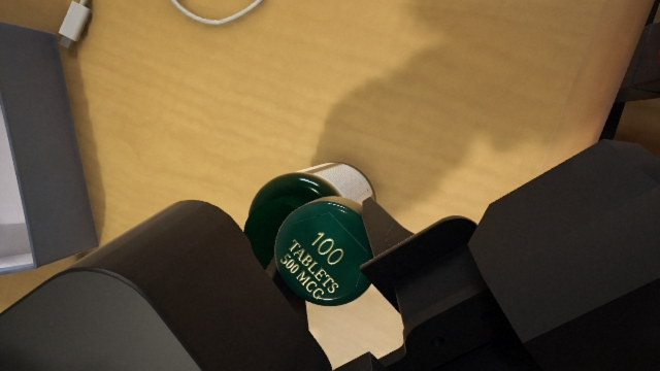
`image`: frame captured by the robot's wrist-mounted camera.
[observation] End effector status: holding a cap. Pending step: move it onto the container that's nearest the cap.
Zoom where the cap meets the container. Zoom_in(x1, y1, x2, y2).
zoom_in(150, 21, 500, 371)
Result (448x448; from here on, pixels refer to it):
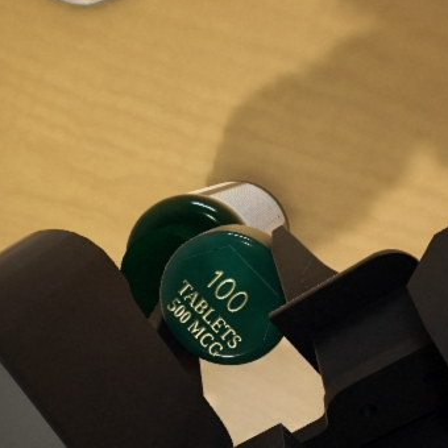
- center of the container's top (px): (162, 277)
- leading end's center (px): (237, 286)
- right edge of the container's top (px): (207, 280)
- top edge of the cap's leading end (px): (237, 224)
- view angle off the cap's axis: 19 degrees
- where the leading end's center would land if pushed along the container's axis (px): (241, 283)
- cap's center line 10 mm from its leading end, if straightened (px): (229, 294)

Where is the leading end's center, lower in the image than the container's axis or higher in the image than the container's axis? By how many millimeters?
lower, 0.1 mm
